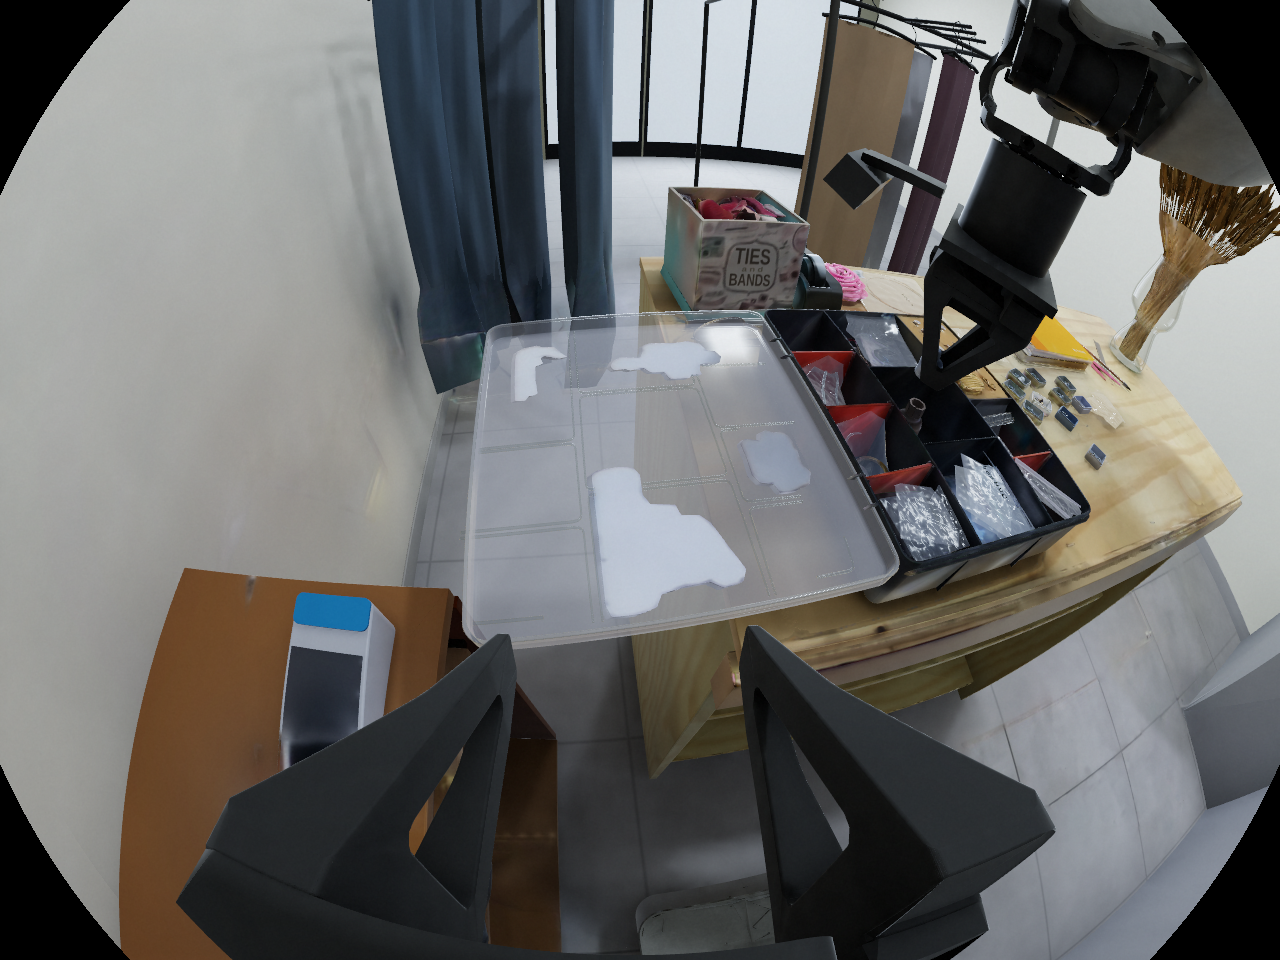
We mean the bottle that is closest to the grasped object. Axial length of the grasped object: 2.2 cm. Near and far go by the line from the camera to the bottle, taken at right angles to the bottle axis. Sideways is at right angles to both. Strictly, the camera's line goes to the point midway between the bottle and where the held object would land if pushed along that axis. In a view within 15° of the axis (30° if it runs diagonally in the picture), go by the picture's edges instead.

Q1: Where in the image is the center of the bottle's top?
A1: [917, 403]
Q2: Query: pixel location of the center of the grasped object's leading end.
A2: [925, 375]
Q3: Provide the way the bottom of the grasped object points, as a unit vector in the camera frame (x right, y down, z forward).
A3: [0.02, 0.60, 0.80]
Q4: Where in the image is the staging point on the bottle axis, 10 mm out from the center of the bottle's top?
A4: [923, 392]
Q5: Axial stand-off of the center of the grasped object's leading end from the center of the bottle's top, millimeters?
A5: 22.0 mm
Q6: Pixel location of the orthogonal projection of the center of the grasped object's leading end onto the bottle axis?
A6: [930, 379]
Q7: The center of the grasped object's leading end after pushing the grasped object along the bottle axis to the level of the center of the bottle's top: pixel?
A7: [913, 400]
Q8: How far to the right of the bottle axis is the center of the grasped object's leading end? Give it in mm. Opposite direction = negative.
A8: -4.0
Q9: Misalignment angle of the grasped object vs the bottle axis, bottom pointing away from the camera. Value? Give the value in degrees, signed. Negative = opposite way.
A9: 4
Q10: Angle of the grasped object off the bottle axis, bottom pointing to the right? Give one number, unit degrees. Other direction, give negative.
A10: 1
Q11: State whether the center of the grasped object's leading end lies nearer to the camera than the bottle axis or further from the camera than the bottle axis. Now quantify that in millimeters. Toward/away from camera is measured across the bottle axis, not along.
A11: further, 1.4 mm
